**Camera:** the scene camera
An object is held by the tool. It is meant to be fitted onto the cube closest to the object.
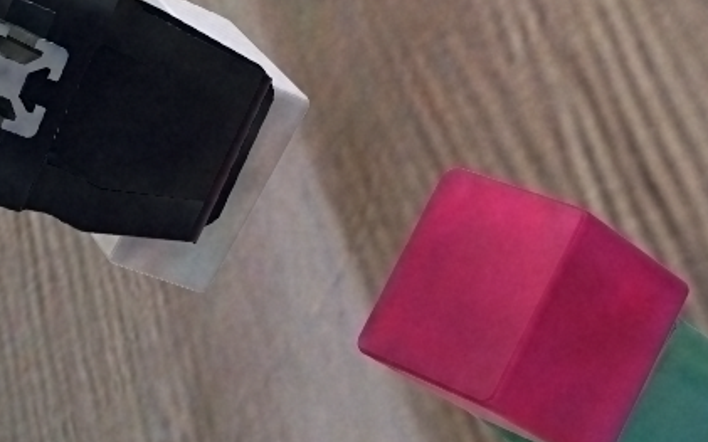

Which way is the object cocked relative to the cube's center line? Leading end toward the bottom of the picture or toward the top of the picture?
Up
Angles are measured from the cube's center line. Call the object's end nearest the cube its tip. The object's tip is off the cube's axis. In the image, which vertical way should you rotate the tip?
Down
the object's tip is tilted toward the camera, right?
yes
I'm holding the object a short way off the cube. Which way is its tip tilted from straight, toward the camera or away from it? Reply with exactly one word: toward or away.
toward
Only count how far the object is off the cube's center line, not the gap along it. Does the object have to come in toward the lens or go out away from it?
in
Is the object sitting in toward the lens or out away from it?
out
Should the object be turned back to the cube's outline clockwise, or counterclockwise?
counterclockwise
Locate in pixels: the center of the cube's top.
(464, 279)
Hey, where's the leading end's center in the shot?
(220, 153)
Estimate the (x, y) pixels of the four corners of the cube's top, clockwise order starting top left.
(444, 158), (585, 208), (485, 410), (349, 346)
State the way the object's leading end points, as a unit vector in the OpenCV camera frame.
[0.72, 0.33, 0.61]
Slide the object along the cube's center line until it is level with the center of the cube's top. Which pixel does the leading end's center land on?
(384, 248)
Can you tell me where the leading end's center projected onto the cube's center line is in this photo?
(300, 182)
